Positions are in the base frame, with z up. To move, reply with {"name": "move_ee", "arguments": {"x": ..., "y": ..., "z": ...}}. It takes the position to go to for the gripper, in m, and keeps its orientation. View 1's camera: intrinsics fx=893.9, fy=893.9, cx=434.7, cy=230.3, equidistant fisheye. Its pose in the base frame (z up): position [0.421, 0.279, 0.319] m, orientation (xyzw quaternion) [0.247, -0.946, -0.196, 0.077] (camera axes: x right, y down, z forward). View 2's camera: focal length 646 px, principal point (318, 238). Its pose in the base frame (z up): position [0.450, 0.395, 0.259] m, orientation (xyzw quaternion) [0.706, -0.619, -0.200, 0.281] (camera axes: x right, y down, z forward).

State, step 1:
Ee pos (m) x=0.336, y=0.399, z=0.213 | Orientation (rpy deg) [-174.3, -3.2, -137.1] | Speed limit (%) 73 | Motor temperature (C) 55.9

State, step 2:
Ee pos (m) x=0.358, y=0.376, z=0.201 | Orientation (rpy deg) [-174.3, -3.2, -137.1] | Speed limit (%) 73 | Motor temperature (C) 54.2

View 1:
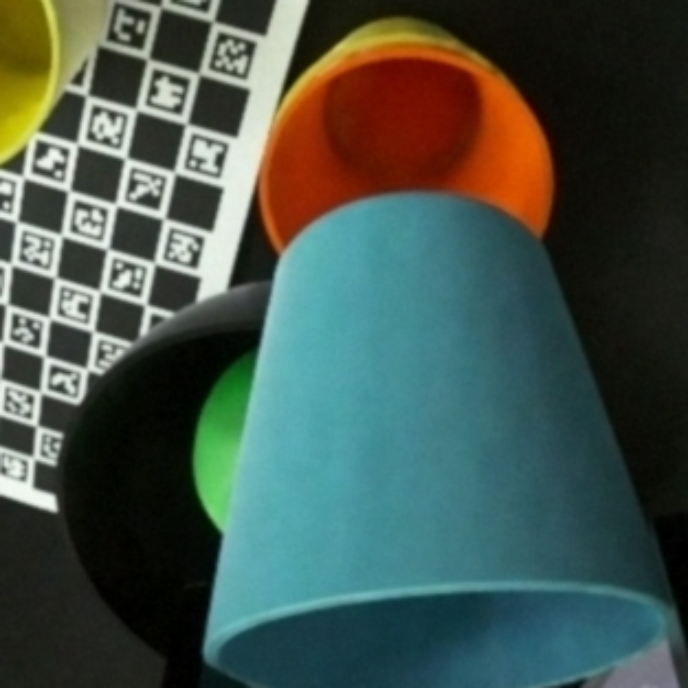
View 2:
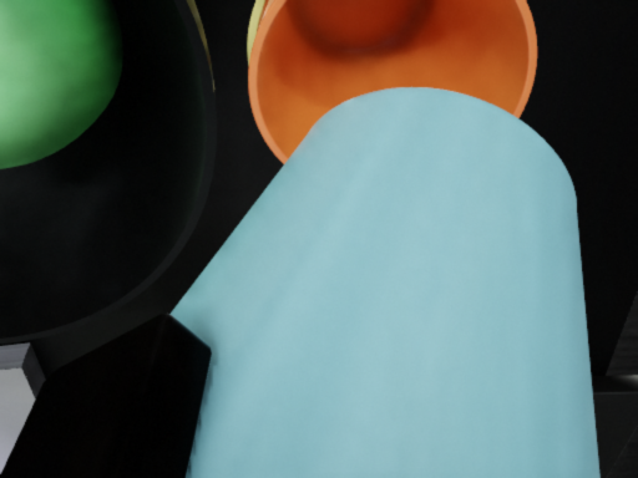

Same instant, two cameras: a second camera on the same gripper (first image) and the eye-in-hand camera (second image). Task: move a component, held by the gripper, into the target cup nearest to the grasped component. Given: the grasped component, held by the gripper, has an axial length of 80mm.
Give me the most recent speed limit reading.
73%

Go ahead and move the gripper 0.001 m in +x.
{"name": "move_ee", "arguments": {"x": 0.359, "y": 0.376, "z": 0.201}}
